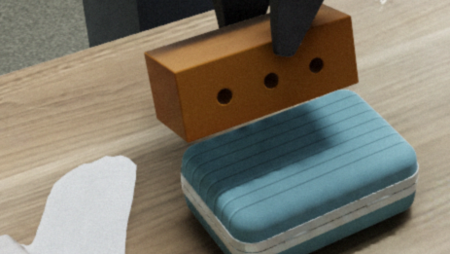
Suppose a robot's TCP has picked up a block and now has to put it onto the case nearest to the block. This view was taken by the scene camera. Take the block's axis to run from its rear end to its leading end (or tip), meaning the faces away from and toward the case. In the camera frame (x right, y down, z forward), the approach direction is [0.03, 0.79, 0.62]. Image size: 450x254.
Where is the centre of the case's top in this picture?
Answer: (298, 149)

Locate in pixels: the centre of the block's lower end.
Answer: (258, 101)

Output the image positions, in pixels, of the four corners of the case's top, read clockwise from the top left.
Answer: (184, 147), (346, 86), (415, 151), (244, 221)

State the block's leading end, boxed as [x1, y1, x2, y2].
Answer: [156, 63, 359, 143]

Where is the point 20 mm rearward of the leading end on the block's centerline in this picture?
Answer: (253, 67)

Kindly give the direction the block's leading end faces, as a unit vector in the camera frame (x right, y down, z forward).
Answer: [0.14, 0.90, 0.40]

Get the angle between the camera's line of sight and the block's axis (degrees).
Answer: 67°

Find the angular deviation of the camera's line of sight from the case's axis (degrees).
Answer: 50°

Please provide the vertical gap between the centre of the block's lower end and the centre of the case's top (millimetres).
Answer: 29 mm

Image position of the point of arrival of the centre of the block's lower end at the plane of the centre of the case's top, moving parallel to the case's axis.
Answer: (260, 141)

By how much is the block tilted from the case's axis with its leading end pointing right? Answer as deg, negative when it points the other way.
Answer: 6

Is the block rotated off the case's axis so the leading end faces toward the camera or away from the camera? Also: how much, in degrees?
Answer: toward, 14°

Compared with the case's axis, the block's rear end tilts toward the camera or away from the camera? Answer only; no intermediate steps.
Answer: away

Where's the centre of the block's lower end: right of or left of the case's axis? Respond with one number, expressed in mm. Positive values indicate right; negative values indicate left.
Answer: -21

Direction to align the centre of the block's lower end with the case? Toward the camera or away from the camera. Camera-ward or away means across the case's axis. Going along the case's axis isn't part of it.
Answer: toward

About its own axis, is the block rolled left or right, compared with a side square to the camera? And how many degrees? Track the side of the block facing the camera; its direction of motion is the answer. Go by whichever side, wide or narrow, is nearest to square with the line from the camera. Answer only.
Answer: right, 24°
